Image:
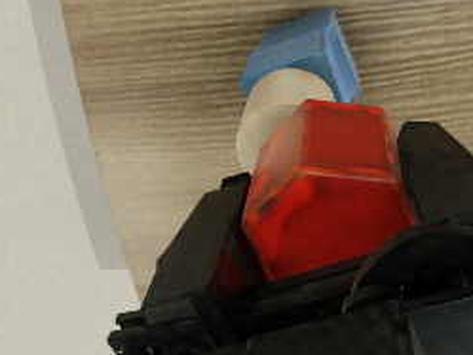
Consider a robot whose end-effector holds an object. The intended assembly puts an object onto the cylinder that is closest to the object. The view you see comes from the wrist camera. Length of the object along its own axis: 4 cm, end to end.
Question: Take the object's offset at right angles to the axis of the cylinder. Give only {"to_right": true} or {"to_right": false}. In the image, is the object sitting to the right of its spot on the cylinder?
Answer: {"to_right": true}
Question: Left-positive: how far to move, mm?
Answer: 12.8 mm
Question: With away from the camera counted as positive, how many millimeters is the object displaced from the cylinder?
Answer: 1.8 mm
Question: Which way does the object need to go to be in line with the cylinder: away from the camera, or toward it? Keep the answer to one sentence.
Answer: It needs to go toward the camera.
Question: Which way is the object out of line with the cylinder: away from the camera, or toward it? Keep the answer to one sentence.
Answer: It is out of line away from the camera.
